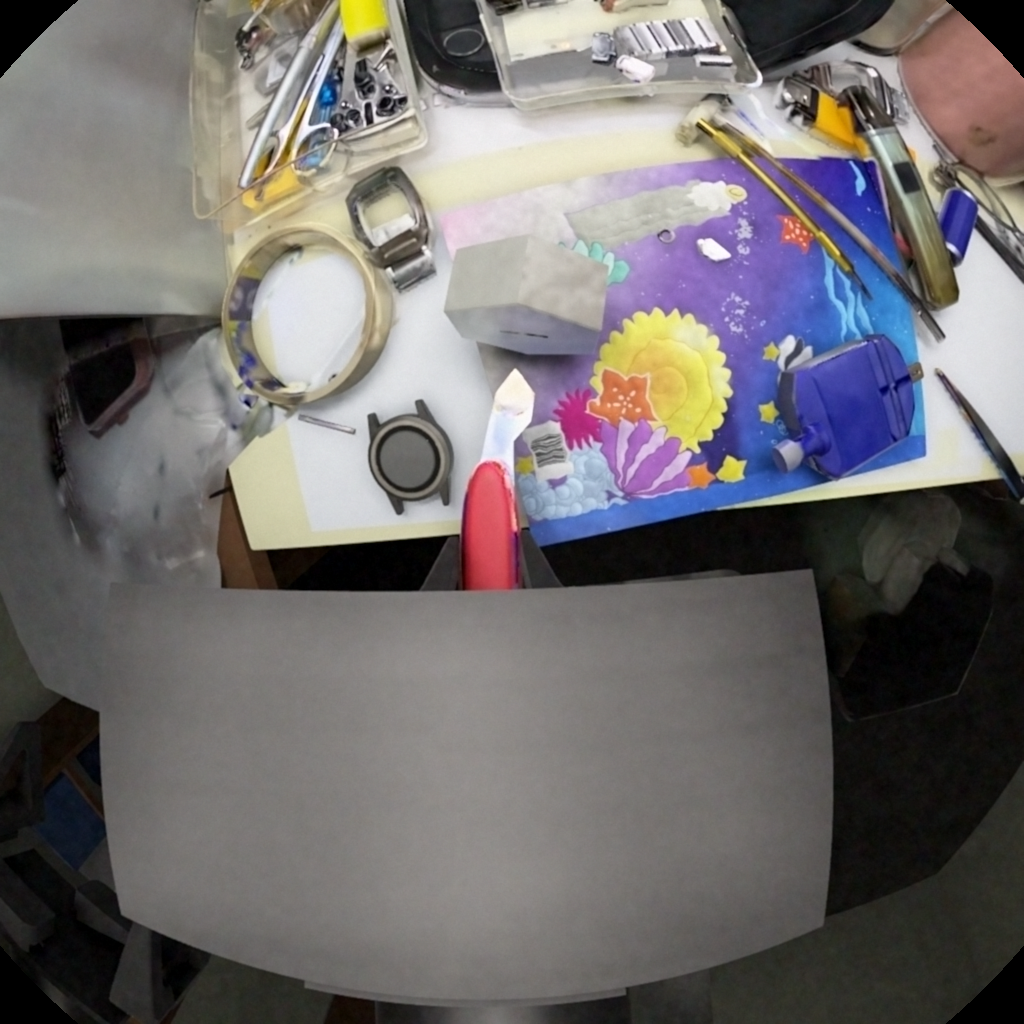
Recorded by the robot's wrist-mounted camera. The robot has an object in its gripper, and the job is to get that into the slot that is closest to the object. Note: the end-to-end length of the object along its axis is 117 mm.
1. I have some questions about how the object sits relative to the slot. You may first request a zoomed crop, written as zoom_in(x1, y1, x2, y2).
zoom_in(360, 300, 590, 530)
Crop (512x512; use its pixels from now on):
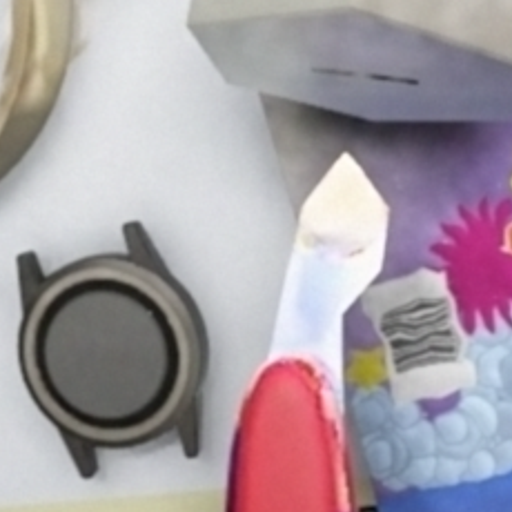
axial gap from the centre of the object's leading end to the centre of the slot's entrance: 10.3 mm
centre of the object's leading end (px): (346, 152)
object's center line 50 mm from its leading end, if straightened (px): (295, 482)
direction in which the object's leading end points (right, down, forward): [0.07, -0.96, -0.26]
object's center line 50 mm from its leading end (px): (325, 475)
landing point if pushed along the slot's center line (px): (357, 88)
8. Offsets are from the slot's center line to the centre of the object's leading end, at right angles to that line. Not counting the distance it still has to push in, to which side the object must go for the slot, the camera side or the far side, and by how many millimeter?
To the camera side, 7.6 mm.
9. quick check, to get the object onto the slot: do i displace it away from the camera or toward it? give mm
toward the camera, 7.6 mm
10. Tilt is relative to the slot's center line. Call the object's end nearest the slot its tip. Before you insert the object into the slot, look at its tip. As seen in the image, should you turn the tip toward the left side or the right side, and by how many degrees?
The right side, 5.1 degrees
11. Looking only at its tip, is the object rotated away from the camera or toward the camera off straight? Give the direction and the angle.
Toward the camera, 8.9°
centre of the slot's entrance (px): (364, 75)
